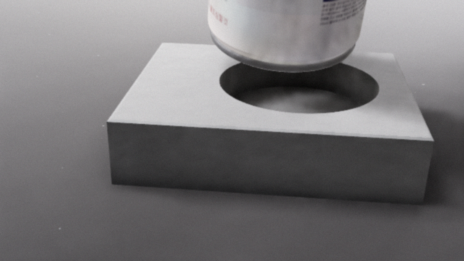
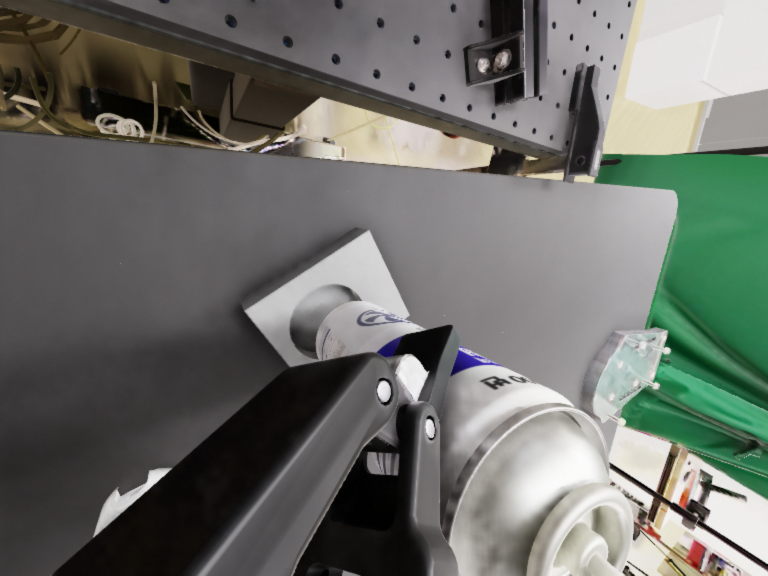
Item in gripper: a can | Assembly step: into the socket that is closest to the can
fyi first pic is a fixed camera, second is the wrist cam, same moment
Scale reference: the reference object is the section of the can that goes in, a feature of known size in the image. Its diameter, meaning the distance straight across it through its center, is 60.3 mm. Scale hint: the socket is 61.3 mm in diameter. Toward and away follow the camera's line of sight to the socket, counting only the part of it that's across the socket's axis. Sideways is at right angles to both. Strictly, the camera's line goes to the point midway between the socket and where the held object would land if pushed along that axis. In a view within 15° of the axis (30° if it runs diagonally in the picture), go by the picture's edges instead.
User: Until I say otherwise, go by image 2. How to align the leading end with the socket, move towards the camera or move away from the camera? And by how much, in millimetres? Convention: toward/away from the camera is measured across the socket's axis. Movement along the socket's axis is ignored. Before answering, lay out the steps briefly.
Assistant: Image 2: leading end at [354, 338], socket at [329, 322]
Image 1: leading end at [282, 35], socket at [298, 81]
Let g be the gap along the axis, d the offset away from image 2's camera, and s the offset downward in image 2
s ≈ -3.8 mm
In image 2 it looks 21.7 mm out along the axis: 0.5 g + 0.87 d + 0.01 s = 21.7
In image 1 it looks 18.2 mm out along the axis: 0.94 g + 0.34 d + 0.08 s = 18.2
Solving: g = 13.4 mm, d = 17.3 mm
=> Towards, 17.3 mm

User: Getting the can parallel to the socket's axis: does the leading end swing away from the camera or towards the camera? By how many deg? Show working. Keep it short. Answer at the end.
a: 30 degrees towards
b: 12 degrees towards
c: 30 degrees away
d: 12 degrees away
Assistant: If it were straight, the can would be seen about 35° from end-on
It's seen about 23° from end-on
Its back end leans 35 - 23 = 12° towards the camera, so its leading end points away from the camera
=> b
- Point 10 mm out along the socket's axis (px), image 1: [300, 56]
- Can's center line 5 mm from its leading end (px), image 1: [283, 23]
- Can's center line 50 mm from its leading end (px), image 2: [377, 360]
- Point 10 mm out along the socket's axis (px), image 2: [334, 327]
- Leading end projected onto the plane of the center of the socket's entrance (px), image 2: [347, 332]
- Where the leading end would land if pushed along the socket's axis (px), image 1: [280, 66]
